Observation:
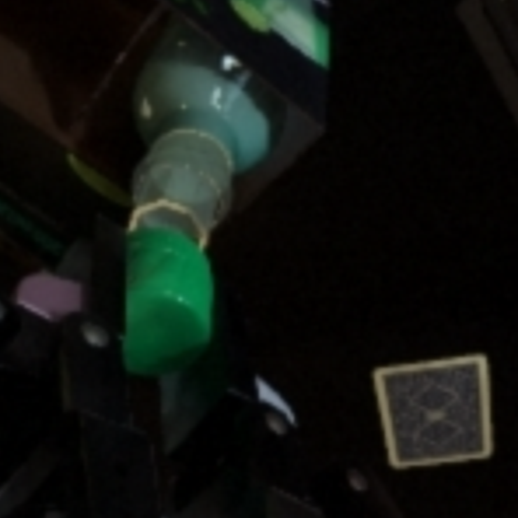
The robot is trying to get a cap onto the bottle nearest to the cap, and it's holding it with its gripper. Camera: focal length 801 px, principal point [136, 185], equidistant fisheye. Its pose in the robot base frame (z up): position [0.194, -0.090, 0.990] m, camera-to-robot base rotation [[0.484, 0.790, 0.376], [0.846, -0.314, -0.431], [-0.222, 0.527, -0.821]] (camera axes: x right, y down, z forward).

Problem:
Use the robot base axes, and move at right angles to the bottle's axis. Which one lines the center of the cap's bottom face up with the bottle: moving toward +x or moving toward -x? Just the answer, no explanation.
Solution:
+x
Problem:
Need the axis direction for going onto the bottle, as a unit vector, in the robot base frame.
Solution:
[0.00, 0.00, -1.00]
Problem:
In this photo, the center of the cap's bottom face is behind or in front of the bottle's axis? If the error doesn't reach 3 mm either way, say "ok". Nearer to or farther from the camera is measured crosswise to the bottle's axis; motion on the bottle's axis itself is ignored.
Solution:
In front
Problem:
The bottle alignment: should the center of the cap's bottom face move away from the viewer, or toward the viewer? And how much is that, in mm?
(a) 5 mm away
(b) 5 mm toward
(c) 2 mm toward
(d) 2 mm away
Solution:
a
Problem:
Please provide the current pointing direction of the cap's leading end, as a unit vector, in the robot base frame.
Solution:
[-0.11, -0.11, -0.99]
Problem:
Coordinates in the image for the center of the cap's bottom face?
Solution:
[153, 272]
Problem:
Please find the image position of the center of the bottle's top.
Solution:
[167, 234]
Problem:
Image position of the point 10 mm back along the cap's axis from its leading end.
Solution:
[151, 303]
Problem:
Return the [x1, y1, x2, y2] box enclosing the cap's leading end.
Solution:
[97, 227, 210, 312]
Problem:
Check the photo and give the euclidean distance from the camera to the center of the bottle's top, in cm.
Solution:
19.4 cm
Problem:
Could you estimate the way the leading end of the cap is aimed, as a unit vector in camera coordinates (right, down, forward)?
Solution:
[0.07, -0.57, 0.82]
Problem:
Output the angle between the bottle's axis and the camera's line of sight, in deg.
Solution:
37°
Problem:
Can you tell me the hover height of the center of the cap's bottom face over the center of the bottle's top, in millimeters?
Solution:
21 mm
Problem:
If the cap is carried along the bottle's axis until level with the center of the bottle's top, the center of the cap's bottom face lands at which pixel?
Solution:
[172, 217]
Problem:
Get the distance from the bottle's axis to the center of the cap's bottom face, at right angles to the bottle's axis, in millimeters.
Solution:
5 mm
